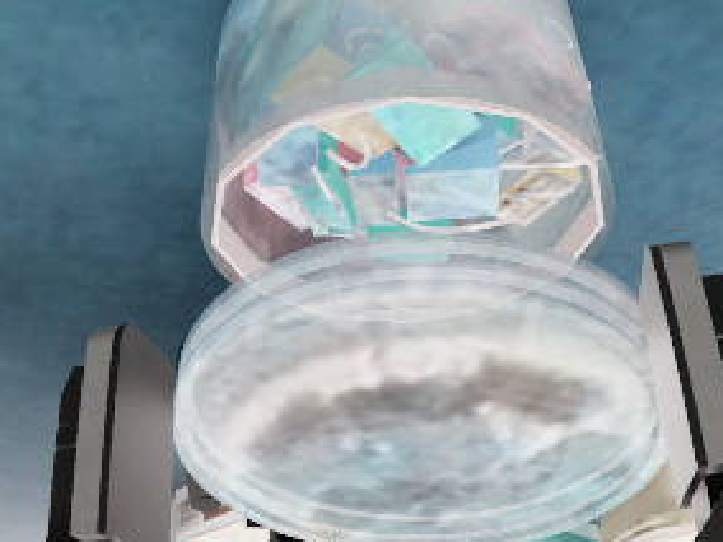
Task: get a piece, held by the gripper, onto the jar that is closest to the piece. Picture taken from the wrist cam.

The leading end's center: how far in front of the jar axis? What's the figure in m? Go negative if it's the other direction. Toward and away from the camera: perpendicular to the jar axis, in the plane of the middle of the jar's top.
+0.004
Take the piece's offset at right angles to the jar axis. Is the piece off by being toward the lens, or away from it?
Toward the lens, 4 mm.
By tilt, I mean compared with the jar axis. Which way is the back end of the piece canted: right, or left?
It's canted left.
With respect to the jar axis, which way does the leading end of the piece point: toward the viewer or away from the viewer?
away
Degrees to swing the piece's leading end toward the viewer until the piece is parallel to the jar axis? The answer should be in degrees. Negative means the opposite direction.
+11.7
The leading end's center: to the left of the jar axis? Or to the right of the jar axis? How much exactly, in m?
right, 0.001 m
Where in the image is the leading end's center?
[426, 404]
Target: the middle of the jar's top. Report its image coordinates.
[408, 232]
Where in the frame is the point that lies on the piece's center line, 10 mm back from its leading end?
[427, 446]
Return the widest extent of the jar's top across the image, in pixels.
391 px
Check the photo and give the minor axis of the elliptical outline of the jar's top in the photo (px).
221 px
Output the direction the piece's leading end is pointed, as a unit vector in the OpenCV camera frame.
[-0.02, -0.80, 0.60]
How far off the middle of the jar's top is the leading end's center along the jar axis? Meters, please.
0.045 m
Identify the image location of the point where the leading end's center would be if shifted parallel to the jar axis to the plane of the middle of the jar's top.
[413, 221]
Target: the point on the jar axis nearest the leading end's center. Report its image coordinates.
[420, 412]
